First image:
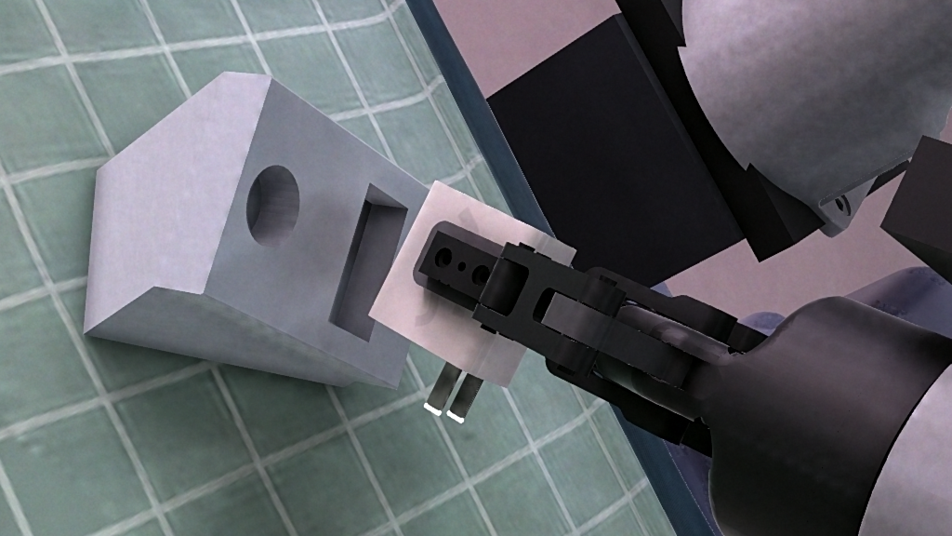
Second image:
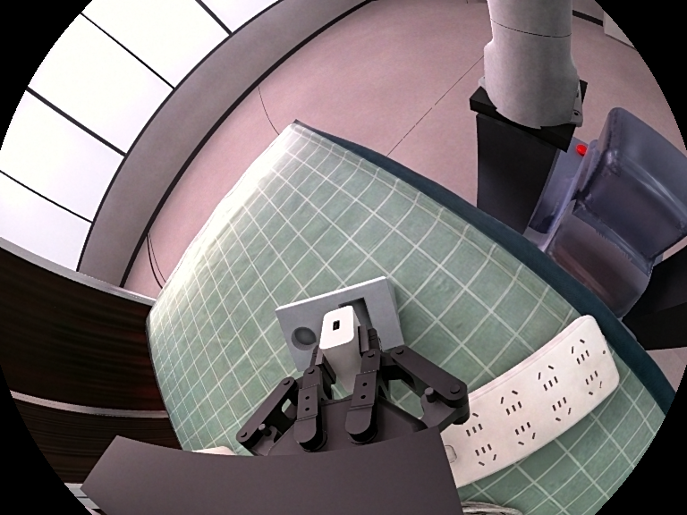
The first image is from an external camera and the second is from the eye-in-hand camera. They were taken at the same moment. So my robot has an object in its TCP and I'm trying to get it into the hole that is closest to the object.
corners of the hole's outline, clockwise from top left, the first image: (369, 182), (408, 208), (368, 342), (327, 321)
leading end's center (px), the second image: (348, 331)
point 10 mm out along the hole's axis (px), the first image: (393, 267)
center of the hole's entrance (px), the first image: (369, 263)

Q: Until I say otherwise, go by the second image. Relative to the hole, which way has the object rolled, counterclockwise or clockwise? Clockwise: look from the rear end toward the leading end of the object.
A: counterclockwise

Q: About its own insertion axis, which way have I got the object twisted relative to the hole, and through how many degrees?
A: Counterclockwise, through 4 degrees.
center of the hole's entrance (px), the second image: (358, 324)
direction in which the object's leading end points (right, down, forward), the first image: [-0.70, -0.37, 0.61]
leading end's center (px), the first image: (418, 254)
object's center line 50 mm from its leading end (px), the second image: (349, 369)
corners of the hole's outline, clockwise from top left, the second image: (337, 304), (363, 296), (377, 342), (352, 349)
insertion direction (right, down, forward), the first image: [-0.84, -0.13, 0.52]

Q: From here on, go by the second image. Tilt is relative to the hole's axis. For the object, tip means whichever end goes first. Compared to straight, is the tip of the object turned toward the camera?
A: Yes

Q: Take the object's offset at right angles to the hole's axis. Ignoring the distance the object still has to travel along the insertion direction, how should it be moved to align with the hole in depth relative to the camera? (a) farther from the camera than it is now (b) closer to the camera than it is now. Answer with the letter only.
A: a

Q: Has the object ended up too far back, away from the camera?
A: No
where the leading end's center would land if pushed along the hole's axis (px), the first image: (359, 246)

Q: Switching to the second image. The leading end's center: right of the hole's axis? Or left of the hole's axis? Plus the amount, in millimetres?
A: left, 9 mm

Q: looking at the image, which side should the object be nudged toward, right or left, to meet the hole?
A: right
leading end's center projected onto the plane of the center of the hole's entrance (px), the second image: (349, 323)
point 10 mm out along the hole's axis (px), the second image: (358, 327)

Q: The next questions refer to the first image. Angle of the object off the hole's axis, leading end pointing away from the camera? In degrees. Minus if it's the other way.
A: 7
